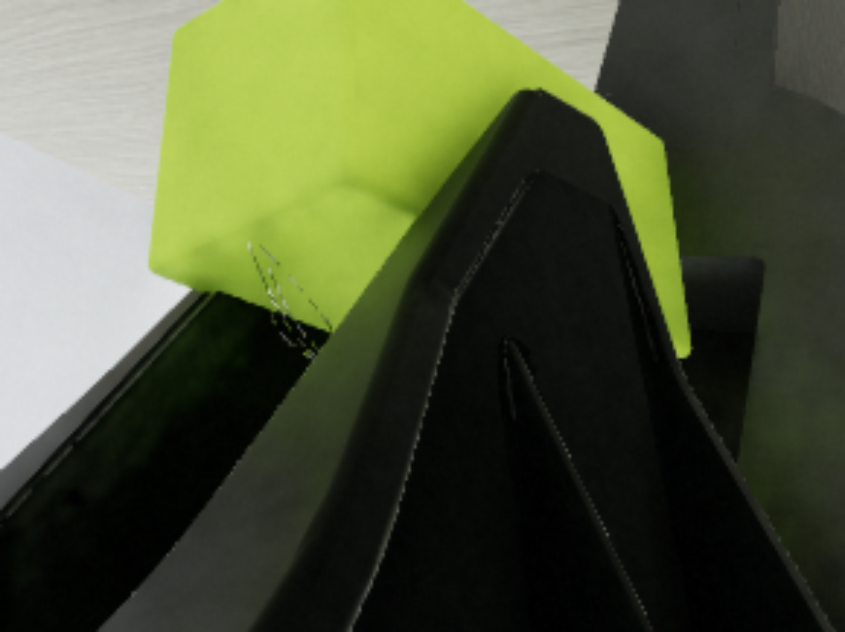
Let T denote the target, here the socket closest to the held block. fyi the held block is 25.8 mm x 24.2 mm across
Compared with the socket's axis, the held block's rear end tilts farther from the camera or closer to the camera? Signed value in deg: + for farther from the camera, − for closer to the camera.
+2
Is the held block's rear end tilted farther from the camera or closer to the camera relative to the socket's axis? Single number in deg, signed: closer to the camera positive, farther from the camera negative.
-2
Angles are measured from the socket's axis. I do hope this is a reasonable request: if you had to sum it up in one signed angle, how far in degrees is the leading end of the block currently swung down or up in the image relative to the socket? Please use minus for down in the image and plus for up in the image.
+2°
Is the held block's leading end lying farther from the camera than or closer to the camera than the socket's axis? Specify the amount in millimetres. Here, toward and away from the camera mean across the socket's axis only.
farther, 9.3 mm
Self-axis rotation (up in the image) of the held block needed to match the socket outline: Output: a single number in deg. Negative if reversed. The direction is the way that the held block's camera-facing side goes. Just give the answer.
-18
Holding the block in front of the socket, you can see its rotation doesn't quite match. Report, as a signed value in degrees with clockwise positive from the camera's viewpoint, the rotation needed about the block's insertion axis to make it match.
+18 degrees
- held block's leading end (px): (587, 275)
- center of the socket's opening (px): (622, 391)
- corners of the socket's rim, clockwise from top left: (540, 253), (767, 257), (723, 562), (485, 517)
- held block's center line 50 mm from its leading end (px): (251, 97)
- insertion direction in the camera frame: [0.60, 0.41, 0.69]
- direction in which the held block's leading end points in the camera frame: [0.64, 0.39, 0.66]
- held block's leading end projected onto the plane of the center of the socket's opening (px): (600, 282)
